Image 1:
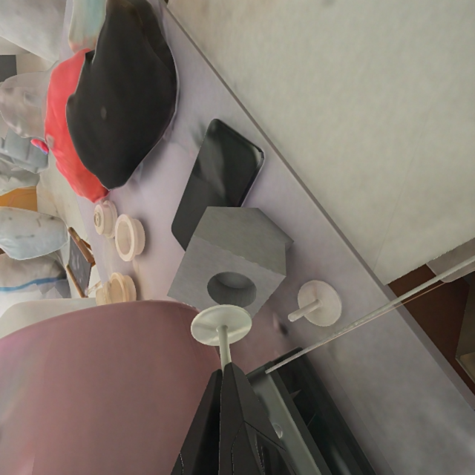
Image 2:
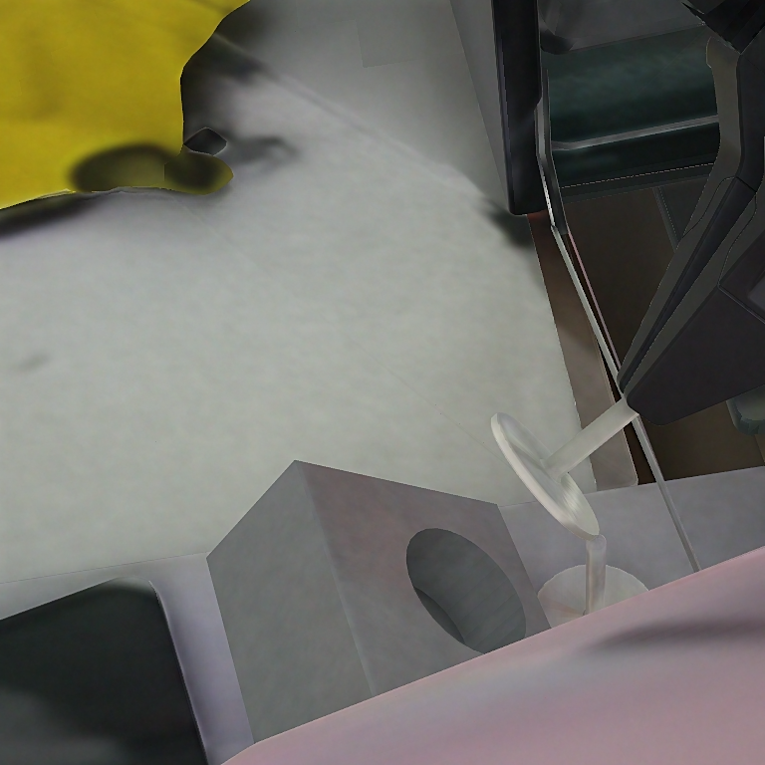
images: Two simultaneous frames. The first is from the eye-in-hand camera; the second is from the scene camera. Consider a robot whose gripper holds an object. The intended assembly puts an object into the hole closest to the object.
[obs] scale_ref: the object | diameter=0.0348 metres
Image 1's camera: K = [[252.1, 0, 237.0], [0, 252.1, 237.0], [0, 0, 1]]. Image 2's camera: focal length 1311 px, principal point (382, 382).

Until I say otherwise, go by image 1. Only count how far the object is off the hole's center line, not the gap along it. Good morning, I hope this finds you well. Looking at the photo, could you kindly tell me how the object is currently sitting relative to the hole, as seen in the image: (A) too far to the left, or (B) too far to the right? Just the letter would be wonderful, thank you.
A
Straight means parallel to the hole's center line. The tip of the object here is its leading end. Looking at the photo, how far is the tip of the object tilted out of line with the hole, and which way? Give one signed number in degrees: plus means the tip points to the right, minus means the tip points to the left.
-16°
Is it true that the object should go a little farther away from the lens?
Yes
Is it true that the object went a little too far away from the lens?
No
